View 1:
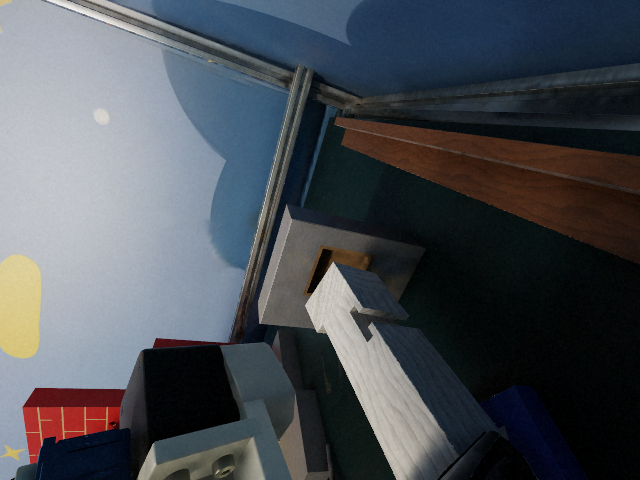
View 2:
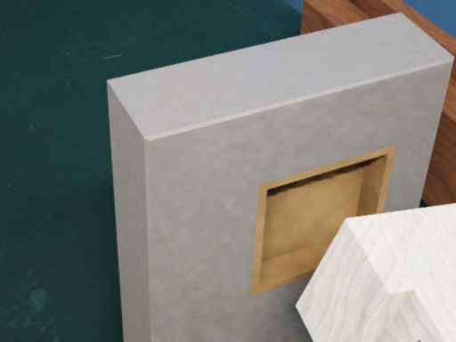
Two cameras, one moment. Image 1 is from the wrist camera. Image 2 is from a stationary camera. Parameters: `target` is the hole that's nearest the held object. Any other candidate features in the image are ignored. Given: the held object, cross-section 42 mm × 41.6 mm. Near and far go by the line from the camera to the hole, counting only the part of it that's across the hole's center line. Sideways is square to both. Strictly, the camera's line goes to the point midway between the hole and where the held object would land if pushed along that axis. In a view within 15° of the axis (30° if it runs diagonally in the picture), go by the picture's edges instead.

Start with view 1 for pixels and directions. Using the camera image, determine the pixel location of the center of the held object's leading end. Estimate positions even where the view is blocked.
(340, 289)
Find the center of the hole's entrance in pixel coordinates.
(339, 275)
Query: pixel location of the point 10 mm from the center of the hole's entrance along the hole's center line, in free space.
(342, 282)
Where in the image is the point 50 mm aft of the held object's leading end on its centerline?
(373, 342)
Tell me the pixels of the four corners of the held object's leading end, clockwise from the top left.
(333, 261), (375, 273), (347, 312), (304, 305)
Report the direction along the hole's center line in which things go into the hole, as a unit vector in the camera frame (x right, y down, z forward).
[-0.21, -0.46, 0.86]
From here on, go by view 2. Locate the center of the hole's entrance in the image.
(321, 222)
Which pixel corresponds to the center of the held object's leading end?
(376, 254)
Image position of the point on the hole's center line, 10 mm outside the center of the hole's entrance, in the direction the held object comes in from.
(337, 242)
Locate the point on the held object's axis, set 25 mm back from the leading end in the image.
(417, 323)
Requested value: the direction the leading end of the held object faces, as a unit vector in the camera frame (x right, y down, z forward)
[-0.37, -0.73, 0.58]
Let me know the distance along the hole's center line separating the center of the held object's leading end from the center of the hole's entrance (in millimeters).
25.1 mm
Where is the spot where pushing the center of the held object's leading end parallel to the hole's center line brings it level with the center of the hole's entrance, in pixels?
(333, 203)
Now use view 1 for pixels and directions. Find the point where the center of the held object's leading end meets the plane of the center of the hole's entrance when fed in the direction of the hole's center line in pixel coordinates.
(332, 270)
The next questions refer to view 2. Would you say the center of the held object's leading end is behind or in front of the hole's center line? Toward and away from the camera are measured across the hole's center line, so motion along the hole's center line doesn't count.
in front
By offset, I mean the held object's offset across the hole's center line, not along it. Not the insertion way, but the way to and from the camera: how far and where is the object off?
4.2 mm too close to the camera
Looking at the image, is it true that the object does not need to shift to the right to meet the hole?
Yes
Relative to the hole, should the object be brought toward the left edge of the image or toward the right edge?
It should be brought toward the left edge.
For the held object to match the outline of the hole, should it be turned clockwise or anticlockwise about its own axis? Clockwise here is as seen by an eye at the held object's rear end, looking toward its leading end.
anticlockwise
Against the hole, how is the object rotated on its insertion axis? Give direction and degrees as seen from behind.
Clockwise 11°
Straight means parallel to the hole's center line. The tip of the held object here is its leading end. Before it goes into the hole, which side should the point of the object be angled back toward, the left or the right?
It should be angled back toward the left.
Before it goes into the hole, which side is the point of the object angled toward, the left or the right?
It's angled toward the right.
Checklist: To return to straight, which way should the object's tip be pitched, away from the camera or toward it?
The tip should be pitched 6° away from the camera.
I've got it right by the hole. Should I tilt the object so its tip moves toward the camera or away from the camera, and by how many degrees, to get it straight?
Tip away from the camera, 6°
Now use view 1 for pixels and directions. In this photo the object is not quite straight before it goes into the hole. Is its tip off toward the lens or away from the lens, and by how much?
Toward the lens, 9°
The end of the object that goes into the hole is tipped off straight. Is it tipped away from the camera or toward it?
toward
